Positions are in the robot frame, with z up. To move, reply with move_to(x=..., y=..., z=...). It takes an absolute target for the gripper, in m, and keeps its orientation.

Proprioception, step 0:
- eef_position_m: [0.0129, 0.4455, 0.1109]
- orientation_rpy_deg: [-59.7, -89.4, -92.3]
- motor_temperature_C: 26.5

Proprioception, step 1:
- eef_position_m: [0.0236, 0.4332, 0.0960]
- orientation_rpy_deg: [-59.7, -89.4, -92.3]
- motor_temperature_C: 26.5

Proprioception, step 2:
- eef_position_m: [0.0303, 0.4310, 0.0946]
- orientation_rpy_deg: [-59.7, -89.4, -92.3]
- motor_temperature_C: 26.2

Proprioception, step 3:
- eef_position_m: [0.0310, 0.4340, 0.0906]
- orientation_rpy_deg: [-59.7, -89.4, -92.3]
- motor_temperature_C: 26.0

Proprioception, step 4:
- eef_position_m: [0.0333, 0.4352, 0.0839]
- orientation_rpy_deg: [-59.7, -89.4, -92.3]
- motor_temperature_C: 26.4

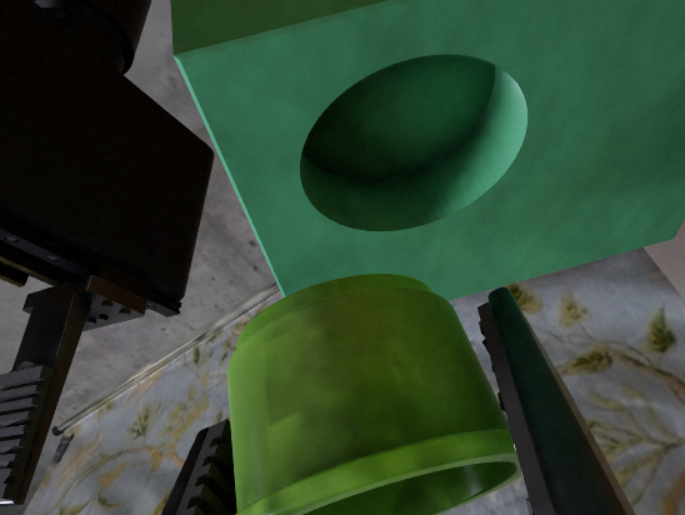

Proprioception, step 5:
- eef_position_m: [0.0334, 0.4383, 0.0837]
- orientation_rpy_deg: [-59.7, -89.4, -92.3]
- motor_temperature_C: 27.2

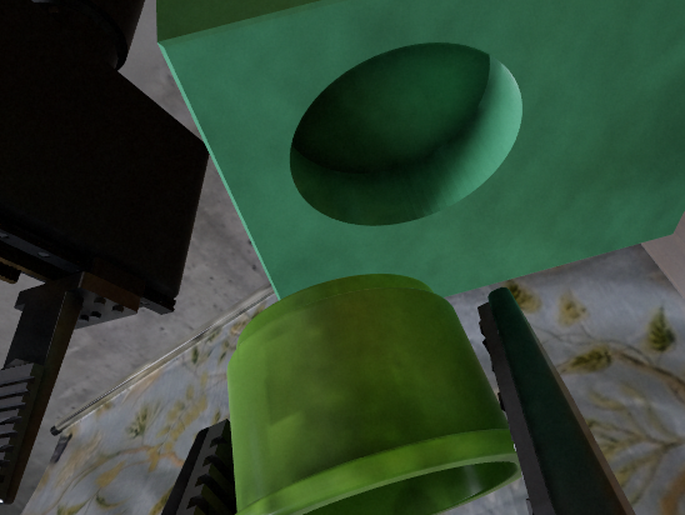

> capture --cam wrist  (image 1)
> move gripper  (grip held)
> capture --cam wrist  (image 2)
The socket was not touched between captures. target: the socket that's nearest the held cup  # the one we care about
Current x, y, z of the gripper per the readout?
[0.0334, 0.4383, 0.0837]
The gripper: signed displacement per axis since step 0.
[0.0205, -0.0072, -0.0272]
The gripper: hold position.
move_to(x=0.0334, y=0.4383, z=0.0837)
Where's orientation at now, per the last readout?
[-59.7, -89.4, -92.3]
